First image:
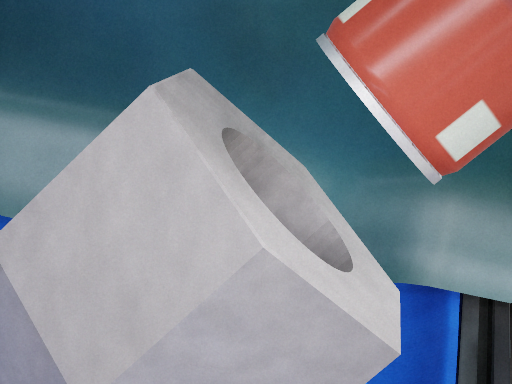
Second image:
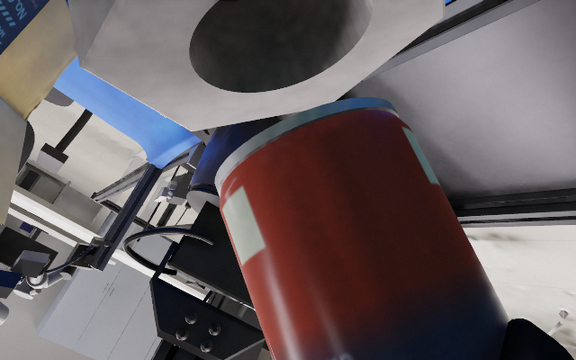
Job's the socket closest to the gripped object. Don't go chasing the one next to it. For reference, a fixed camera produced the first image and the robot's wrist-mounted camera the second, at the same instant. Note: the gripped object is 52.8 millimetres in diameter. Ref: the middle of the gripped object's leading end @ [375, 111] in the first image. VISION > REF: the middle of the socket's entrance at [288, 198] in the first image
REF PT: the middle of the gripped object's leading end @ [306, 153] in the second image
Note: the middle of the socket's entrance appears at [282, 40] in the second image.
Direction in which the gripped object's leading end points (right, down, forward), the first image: [-0.76, 0.62, 0.17]
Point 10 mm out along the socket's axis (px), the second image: [292, 69]
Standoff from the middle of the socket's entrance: 34.6 mm
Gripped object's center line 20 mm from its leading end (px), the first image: [433, 64]
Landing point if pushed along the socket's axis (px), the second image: [270, 45]
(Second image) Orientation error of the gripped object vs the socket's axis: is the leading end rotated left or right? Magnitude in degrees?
5 degrees left
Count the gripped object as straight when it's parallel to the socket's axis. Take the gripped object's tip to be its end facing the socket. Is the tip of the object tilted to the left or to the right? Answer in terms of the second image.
The tip is tilted to the left.
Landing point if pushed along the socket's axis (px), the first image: [282, 195]
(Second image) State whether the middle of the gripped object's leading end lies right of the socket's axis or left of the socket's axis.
Left
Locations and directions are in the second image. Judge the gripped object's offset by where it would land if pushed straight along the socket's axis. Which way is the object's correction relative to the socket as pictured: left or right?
Right
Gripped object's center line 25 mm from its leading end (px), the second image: [344, 240]
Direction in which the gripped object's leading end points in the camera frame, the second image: [-0.36, -0.88, 0.30]
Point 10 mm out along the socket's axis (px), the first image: [314, 175]
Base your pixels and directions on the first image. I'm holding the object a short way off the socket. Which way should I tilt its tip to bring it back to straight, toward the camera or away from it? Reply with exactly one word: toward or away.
away
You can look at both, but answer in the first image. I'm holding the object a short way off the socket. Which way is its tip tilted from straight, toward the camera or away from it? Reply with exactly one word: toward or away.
toward
